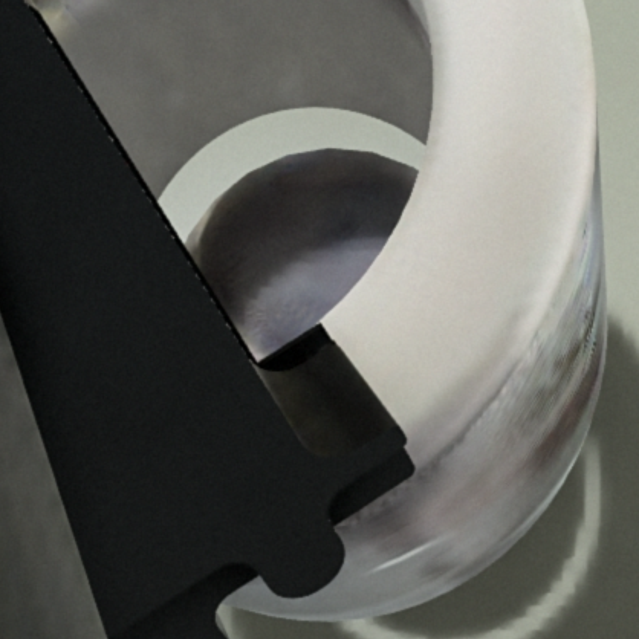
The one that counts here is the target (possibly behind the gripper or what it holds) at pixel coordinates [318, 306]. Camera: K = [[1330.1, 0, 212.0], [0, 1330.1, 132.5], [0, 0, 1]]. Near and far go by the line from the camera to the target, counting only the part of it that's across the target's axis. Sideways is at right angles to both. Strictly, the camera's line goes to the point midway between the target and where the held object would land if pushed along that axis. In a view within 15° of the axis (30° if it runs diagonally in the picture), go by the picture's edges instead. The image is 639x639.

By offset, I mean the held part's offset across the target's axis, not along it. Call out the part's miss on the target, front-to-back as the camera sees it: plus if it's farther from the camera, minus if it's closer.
+2.1 mm
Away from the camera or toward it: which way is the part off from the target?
away
